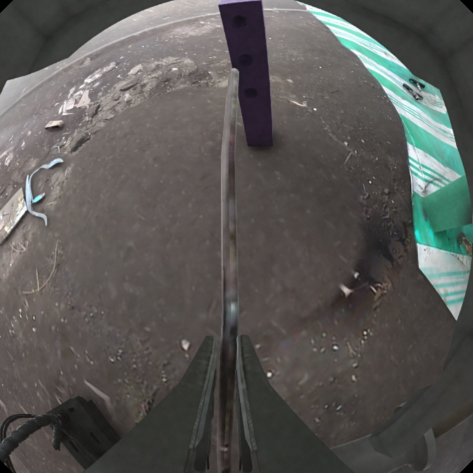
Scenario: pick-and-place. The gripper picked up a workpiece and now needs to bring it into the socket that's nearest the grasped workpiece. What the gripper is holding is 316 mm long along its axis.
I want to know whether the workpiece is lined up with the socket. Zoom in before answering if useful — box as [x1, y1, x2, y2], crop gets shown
[180, 20, 280, 120]
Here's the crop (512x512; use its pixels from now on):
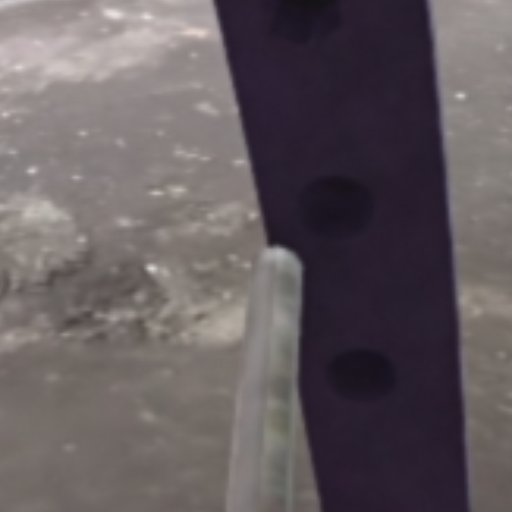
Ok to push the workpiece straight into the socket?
Not yet. Tilt the workpiece's tail end 4.3° left and 5.2° to the near side, pivoting on its leading end. Shift the workpiece 7.5 mm right. Then slide it straight in.
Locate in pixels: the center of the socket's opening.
(335, 207)
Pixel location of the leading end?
(276, 260)
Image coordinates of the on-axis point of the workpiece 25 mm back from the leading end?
(271, 364)
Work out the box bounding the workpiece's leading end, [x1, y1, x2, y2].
[252, 242, 299, 278]
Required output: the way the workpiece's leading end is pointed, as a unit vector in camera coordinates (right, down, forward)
[0.02, -0.98, 0.22]
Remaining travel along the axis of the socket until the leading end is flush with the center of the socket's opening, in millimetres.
23.9 mm
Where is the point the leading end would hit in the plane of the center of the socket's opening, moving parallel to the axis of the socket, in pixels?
(289, 194)
